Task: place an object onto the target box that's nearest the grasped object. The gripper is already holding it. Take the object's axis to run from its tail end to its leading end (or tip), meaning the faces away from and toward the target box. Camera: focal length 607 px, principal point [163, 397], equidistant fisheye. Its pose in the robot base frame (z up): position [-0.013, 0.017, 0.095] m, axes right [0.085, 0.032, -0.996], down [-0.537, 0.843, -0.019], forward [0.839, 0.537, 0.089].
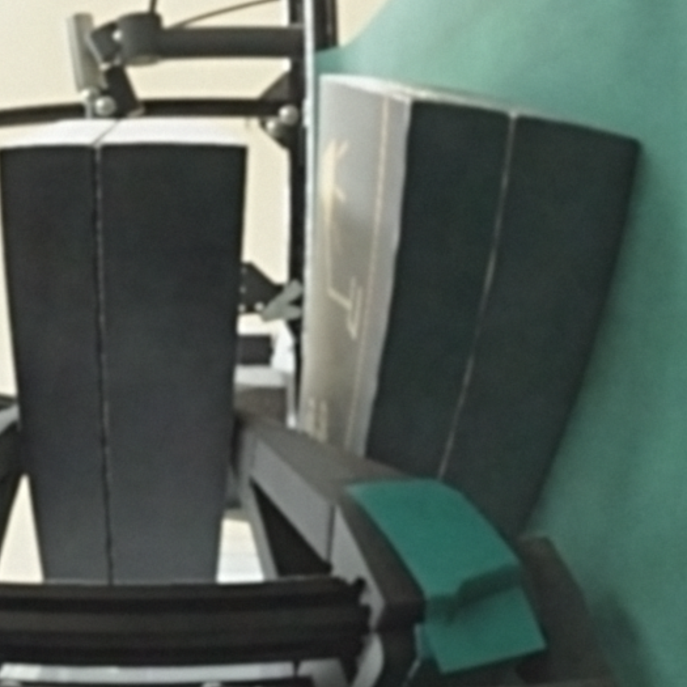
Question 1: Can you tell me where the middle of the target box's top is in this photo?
[330, 345]
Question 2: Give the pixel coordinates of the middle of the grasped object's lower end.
[216, 365]
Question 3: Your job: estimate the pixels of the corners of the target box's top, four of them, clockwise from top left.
[320, 74], [403, 96], [317, 635], [294, 451]
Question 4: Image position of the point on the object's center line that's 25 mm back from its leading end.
[135, 364]
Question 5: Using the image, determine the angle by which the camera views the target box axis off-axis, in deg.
79°
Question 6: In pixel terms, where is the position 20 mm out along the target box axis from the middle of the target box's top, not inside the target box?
[259, 343]
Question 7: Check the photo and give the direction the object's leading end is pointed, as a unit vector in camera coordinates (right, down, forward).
[1.00, 0.01, 0.01]
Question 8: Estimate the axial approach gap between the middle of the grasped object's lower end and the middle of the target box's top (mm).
32 mm
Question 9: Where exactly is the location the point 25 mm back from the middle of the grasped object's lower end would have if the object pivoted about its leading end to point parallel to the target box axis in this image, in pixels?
[135, 364]
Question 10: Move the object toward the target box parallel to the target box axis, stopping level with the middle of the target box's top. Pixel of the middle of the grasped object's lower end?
[318, 367]
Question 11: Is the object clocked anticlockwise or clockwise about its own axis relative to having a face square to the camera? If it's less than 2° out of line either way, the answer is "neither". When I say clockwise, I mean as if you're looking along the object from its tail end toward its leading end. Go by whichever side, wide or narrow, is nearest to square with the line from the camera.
Clockwise
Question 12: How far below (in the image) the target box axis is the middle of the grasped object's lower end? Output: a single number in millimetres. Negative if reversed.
7
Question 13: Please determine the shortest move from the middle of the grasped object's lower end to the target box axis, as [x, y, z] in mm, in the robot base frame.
[-14.1, -15.1, 0.0]
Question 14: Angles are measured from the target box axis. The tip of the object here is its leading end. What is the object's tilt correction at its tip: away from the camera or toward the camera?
The tip needs 6° toward the camera.
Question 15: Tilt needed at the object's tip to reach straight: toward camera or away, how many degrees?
Toward, 6°
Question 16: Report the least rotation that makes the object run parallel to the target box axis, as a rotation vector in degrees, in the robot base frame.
[-3, 5, 0]
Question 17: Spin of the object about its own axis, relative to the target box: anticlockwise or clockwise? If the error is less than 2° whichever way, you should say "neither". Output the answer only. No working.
Anticlockwise
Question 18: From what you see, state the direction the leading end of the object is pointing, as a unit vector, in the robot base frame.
[0.09, 0.05, -0.99]
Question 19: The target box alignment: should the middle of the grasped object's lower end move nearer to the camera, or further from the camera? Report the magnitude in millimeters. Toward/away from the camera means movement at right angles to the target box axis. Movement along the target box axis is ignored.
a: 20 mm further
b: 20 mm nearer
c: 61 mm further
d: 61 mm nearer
b
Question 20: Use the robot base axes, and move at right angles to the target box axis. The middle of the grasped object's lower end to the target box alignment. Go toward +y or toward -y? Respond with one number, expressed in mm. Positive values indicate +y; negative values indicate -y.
-15
